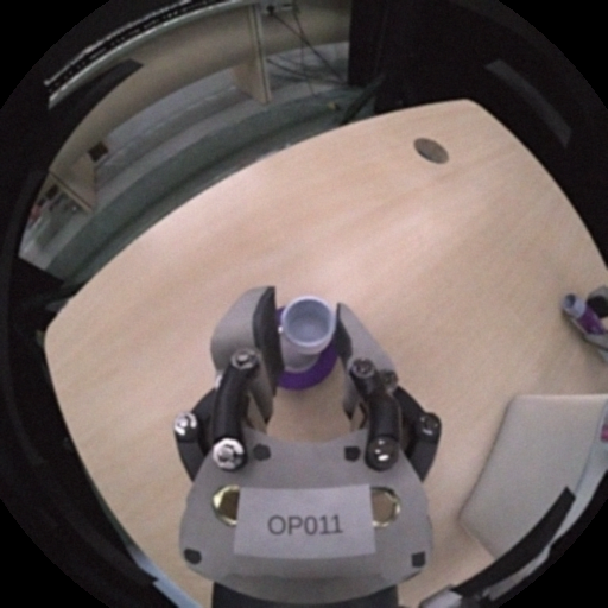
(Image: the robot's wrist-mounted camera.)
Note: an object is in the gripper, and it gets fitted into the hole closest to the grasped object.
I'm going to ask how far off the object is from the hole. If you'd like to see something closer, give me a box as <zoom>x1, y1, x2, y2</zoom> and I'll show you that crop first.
<zoom>280, 290, 400, 410</zoom>
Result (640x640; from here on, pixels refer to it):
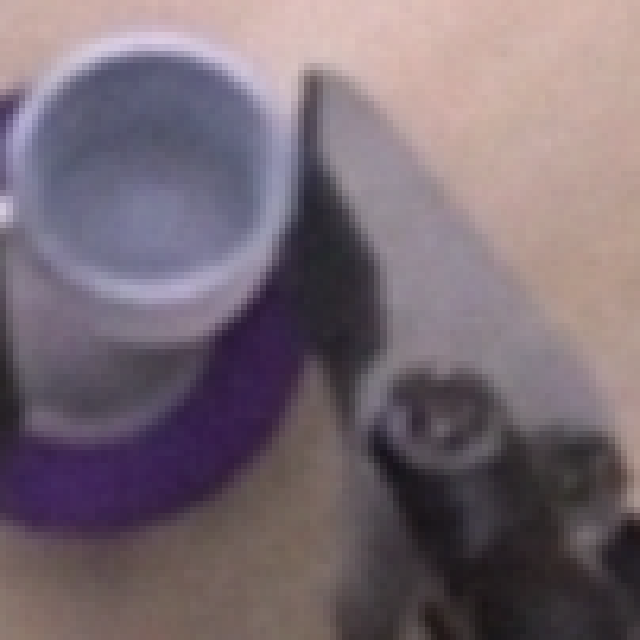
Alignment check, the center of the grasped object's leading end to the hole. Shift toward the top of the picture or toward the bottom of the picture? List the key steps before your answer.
Lower end at x=154, y=243, hole at x=81, y=305
Gap along the axis ≈ 13.6 mm
Pushed straight in, it lands at x=154, y=255
Its miss has a component of 50.7 px toward the top of the picture
Scale that way ≈ 8.0 px/mm
Offset = 50.7 / 8.0 = 6.3 mm
=> Down
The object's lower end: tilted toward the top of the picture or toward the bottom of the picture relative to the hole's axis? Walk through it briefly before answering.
Lower end at x=154, y=243
20 mm back along its center line: x=151, y=172
If it were straight, that would be at x=153, y=221
The difference has a component of 50.1 px toward the top of the picture
At about 9.89 px/mm, that's 50.1 / 9.89 = 5.1 mm
Its back end leans asin(5.1 / 20) = 15° that way, so its lower end points toward the bottom of the picture
=> Down
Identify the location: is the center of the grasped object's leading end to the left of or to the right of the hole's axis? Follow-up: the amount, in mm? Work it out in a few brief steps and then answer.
Lower end at x=154, y=243, hole at x=81, y=305
Gap along the axis ≈ 13.6 mm
Pushed straight in, it lands at x=154, y=255
Its miss has a component of 73.7 px right
Scale that way ≈ 8.05 px/mm
Offset = 73.7 / 8.05 = 9.2 mm
=> Right, 9.2 mm
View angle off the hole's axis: 5°
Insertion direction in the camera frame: [0.03, 0.23, 0.97]
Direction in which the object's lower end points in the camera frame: [0.03, 0.47, 0.88]
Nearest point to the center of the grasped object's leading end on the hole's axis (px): x=74, y=298
